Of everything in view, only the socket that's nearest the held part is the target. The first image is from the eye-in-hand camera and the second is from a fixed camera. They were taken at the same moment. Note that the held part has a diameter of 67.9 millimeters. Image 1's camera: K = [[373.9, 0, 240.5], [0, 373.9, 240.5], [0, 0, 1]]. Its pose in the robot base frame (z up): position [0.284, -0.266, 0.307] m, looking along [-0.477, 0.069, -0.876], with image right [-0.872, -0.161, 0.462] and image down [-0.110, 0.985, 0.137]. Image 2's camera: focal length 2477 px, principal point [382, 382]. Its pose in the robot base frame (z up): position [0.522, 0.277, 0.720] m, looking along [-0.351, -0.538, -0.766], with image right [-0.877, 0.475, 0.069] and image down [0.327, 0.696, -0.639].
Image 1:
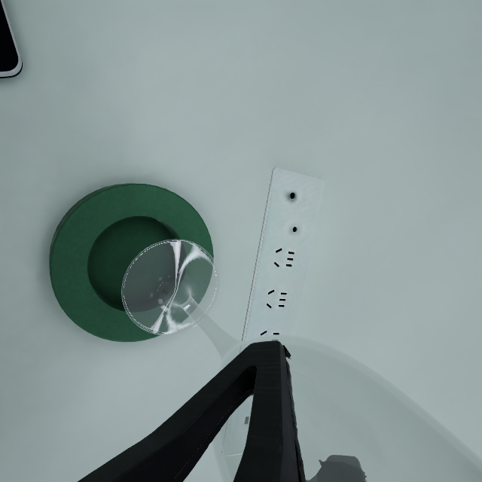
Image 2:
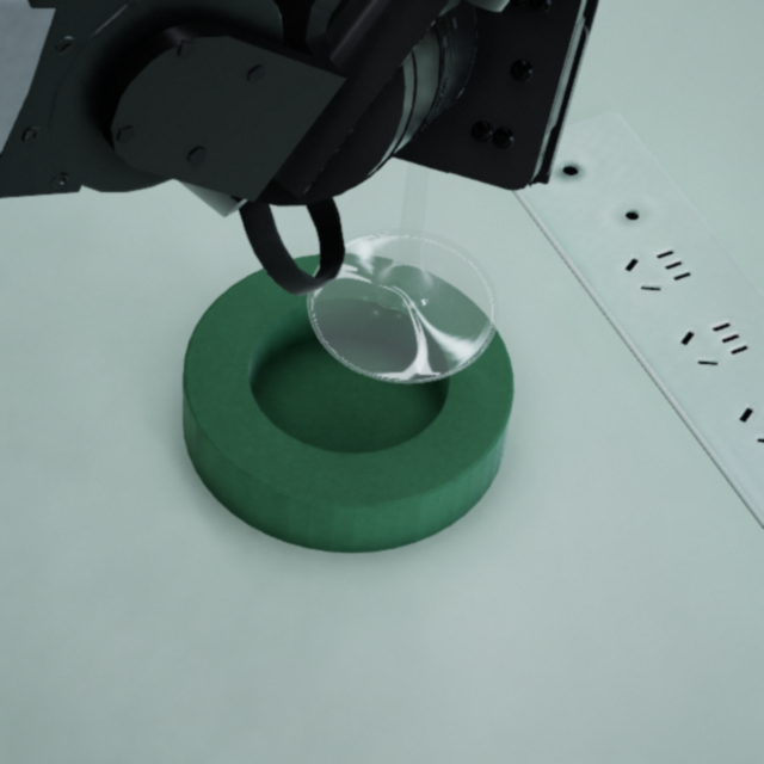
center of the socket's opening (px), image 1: [139, 264]
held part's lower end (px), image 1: [172, 287]
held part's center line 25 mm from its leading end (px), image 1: [183, 299]
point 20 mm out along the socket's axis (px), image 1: [146, 270]
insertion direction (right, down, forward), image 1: [-0.46, -0.14, 0.88]
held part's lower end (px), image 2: [402, 307]
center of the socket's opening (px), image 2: [349, 374]
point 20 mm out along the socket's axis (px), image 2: [352, 338]
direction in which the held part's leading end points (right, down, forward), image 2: [-0.07, 0.59, 0.80]
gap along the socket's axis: 37.0 mm
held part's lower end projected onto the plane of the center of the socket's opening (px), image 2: [395, 374]
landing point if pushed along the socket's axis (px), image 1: [158, 275]

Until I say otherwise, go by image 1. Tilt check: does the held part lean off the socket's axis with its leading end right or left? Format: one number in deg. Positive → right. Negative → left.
+2

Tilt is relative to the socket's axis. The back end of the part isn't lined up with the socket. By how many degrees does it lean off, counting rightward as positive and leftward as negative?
-2°

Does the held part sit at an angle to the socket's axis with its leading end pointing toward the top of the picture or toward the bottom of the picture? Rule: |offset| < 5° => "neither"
neither

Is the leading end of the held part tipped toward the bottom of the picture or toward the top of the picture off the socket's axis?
up

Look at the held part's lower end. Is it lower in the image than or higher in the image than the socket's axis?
lower

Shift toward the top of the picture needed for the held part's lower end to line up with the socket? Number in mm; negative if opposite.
+10.0

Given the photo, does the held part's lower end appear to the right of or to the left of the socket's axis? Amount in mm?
13.6 mm right

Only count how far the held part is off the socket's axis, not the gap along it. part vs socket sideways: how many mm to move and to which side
13.6 mm, left
